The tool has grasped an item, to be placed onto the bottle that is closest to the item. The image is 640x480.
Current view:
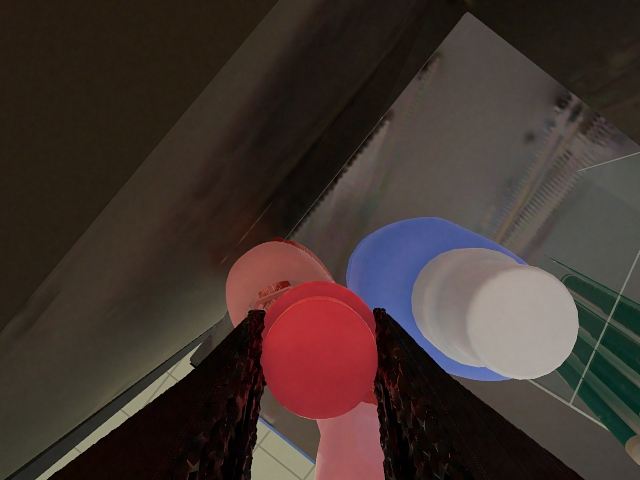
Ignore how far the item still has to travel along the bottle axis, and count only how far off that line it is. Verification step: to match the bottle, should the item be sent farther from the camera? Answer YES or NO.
YES
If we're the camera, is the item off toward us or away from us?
toward us
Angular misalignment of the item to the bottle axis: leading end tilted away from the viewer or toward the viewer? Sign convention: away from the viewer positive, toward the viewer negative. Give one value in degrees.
5
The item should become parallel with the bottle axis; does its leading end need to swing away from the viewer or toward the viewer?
Toward
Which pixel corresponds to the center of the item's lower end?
(319, 337)
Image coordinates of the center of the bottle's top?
(288, 334)
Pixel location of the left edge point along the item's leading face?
(263, 329)
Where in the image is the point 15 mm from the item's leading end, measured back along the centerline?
(319, 348)
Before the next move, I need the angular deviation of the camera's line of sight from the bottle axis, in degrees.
16 degrees
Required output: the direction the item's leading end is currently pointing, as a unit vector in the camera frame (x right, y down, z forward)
[-0.01, 0.12, 0.99]
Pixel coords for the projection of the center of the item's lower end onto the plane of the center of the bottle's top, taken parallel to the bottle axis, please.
(319, 333)
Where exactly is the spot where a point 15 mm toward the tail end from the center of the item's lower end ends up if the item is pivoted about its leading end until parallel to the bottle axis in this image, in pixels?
(320, 353)
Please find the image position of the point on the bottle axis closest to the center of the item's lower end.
(286, 338)
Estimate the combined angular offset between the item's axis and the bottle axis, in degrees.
5 degrees
